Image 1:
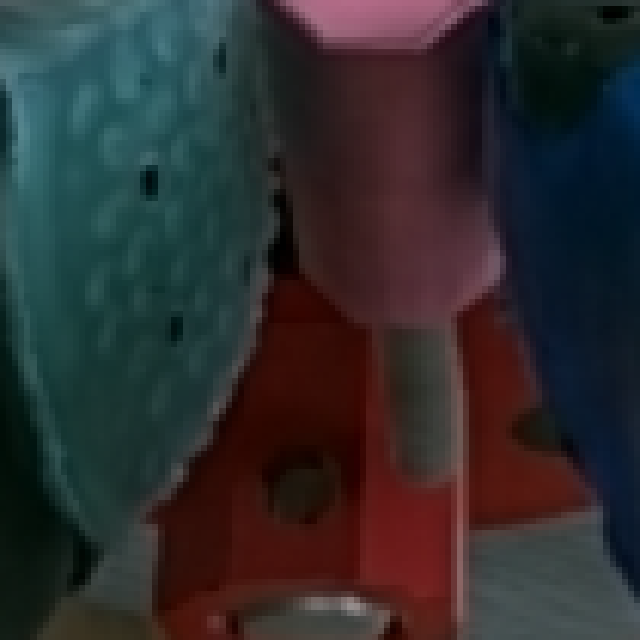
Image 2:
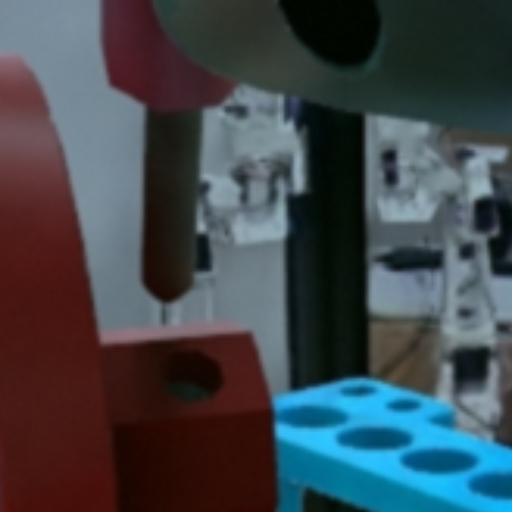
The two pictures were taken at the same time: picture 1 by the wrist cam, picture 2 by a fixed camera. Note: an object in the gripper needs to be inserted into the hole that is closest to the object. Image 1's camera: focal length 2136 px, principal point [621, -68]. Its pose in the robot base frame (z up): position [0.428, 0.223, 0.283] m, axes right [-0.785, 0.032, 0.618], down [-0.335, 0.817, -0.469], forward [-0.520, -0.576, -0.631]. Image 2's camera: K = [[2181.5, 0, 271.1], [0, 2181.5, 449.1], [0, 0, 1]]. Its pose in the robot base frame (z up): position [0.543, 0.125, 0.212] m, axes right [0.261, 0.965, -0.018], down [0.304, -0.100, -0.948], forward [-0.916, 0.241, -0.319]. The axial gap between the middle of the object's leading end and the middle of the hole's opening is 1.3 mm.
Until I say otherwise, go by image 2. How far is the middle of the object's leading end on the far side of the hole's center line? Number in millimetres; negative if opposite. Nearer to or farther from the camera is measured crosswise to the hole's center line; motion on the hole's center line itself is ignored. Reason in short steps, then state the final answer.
Image 2: leading end at [167, 291], hole at [191, 376]
Image 1: leading end at [428, 466], hole at [299, 484]
Let g be the gap along the axis, d the offset away from image 2's camera, and s the offset to the right in image 2
s ≈ -3.6 mm
In image 2 it looks 7.5 mm out along the axis: 0.61 g + 0.79 d + 0.01 s = 7.5
In image 1 it looks -1.6 mm out along the axis: 0.37 g - 0.56 d - 0.74 s = -1.6
Solving: g = 1.3 mm, d = 8.5 mm
=> 8.5
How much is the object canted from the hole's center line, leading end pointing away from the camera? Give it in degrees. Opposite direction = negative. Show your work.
If it were straight, the object would be seen about 40° from end-on
It's seen about 39° from end-on
Its back end leans 40 - 39 = 1° towards the camera, so its leading end points away from the camera
=> 1
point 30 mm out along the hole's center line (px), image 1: [247, 301]
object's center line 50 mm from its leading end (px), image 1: [386, 47]
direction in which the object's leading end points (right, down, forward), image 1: [-0.03, 0.64, 0.77]
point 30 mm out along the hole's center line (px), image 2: [233, 156]
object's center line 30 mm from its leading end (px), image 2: [176, 64]
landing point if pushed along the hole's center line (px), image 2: [165, 299]
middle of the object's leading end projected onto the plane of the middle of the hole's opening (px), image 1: [429, 472]
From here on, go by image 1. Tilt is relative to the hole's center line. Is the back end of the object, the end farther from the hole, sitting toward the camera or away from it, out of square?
Away from it
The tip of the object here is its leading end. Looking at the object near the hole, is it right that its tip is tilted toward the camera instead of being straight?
Yes
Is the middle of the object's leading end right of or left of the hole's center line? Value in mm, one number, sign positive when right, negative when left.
9.1
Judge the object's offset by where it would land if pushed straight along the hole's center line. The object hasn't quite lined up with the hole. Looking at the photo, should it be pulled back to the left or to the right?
It should be pulled back to the left.
